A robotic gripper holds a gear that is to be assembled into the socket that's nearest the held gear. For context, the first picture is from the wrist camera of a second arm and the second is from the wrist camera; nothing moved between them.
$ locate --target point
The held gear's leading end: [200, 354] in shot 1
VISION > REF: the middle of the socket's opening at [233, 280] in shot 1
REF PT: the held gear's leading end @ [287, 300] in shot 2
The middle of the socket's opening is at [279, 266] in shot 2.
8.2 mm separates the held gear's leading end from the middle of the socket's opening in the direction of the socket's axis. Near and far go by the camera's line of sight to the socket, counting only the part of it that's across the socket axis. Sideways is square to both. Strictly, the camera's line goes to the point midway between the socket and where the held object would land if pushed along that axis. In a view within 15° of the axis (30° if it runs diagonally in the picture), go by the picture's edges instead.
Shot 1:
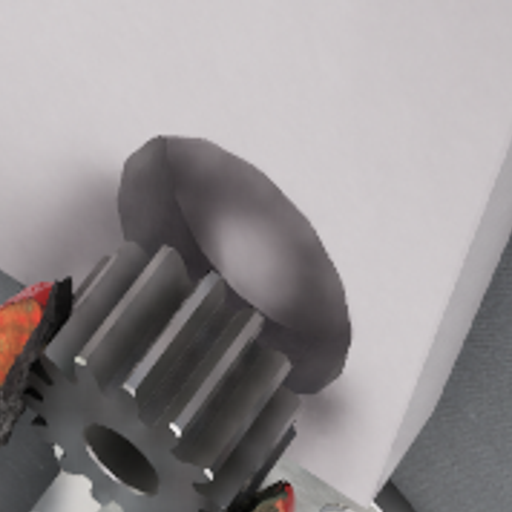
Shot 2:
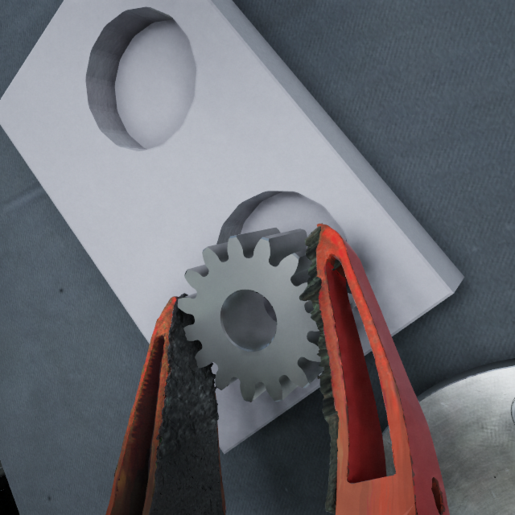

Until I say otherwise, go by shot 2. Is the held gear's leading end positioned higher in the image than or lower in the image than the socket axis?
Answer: Lower

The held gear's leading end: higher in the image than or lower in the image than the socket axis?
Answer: Lower

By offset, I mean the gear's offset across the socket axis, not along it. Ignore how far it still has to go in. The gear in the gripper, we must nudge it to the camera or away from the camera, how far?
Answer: Away from the camera, 2.1 mm.

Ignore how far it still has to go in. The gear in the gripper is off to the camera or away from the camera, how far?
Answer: To the camera, 2.1 mm.

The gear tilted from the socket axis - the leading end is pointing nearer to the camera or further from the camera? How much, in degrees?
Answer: 0°
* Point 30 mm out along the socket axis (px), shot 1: [134, 409]
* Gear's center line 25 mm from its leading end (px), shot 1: [121, 460]
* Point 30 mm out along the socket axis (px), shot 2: [231, 282]
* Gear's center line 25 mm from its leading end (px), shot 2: [248, 320]
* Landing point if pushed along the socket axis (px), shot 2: [298, 294]
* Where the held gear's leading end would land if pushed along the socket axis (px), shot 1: [225, 321]

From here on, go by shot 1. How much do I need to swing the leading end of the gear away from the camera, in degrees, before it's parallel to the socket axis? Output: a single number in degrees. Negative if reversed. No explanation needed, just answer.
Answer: 1
